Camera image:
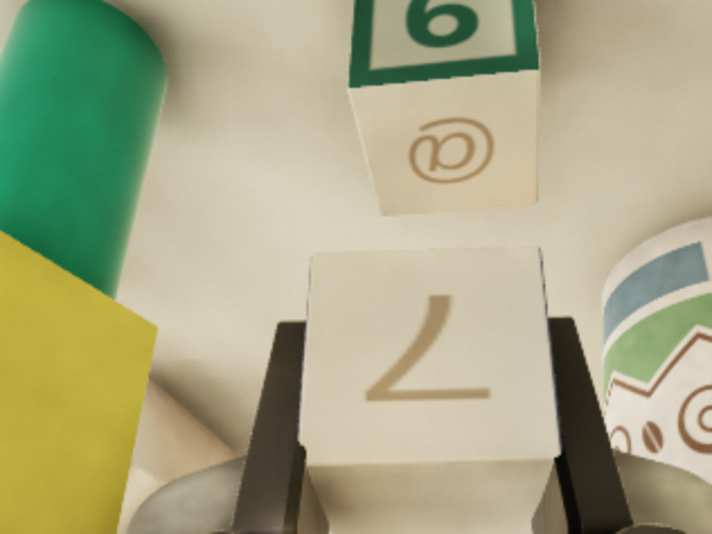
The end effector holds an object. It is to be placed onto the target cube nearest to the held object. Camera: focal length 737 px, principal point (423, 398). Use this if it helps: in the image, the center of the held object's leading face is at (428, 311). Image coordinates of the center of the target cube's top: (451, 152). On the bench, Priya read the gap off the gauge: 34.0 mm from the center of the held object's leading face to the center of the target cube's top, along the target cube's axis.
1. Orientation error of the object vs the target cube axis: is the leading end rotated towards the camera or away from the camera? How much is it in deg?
0°
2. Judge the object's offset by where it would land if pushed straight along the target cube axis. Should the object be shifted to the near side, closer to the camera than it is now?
No
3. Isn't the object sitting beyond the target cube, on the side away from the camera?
No
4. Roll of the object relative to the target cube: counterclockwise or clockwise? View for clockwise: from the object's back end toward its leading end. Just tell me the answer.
Clockwise
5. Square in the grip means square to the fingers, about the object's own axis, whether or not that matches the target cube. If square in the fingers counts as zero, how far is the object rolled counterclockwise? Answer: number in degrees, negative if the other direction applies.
1
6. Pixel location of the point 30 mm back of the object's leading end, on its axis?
(431, 505)
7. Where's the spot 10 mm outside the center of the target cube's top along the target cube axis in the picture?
(451, 196)
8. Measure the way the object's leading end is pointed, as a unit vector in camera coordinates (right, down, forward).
[-0.01, -0.89, 0.46]
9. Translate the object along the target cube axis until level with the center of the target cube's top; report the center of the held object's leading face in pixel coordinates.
(428, 144)
